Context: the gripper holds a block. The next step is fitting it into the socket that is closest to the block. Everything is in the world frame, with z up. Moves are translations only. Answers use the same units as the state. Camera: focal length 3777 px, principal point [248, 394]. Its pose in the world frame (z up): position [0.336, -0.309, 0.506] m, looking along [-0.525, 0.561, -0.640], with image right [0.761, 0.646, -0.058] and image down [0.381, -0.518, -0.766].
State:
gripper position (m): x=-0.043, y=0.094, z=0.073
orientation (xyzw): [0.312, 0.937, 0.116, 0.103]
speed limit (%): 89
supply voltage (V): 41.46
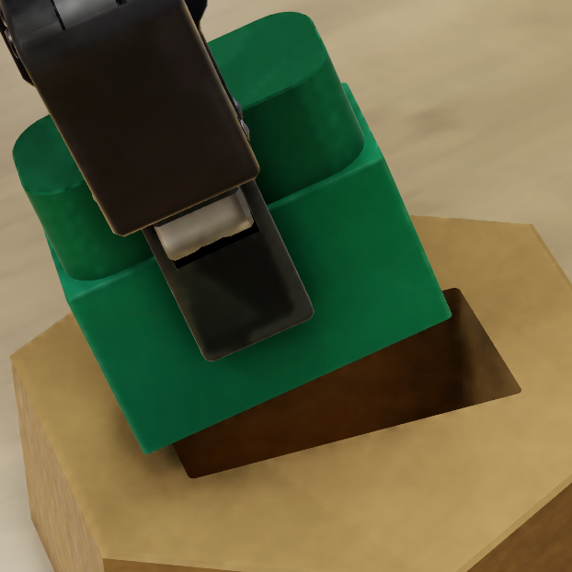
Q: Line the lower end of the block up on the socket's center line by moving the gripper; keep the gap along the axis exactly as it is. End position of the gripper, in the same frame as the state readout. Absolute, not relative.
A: x=-0.040, y=0.103, z=0.073

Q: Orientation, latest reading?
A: [0.312, 0.937, 0.116, 0.103]
